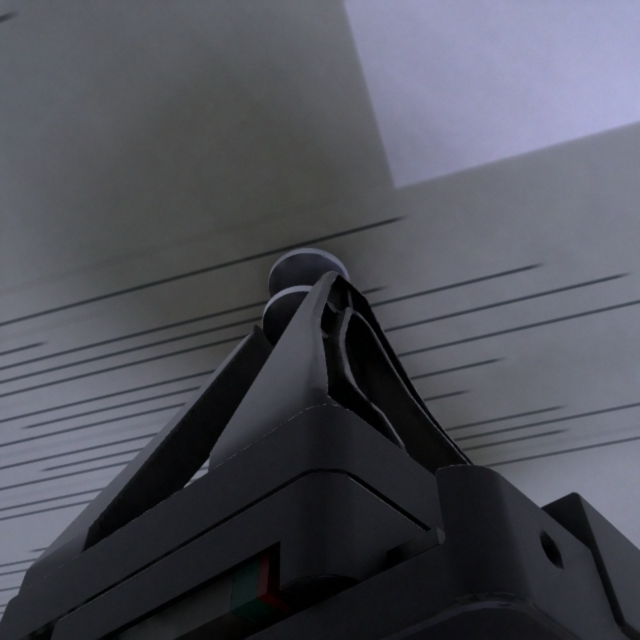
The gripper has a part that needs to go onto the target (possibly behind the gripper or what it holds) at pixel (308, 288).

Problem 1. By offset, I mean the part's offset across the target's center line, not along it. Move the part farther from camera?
No
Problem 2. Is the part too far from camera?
Yes
